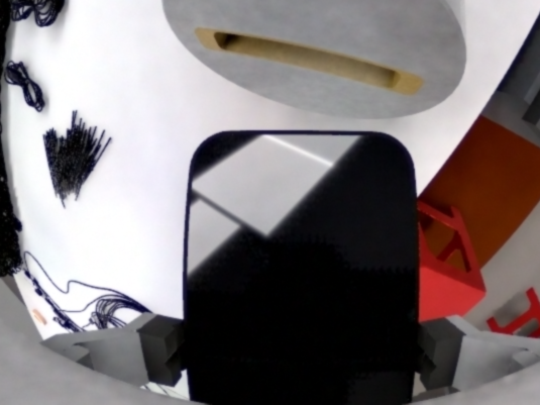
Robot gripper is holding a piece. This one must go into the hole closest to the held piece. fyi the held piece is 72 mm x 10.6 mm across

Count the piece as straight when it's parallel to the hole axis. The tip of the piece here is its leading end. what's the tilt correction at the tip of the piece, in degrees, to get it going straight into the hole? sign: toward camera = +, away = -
+8°
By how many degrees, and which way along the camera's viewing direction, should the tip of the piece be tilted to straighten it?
8° toward the camera
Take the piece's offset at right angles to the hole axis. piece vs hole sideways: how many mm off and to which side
7.4 mm, right
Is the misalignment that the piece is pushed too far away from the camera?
No
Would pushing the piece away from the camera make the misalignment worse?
No
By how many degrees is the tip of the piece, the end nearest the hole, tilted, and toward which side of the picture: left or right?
14° to the left
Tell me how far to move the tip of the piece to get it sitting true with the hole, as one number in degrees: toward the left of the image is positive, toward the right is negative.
-14°
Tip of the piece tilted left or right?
Left
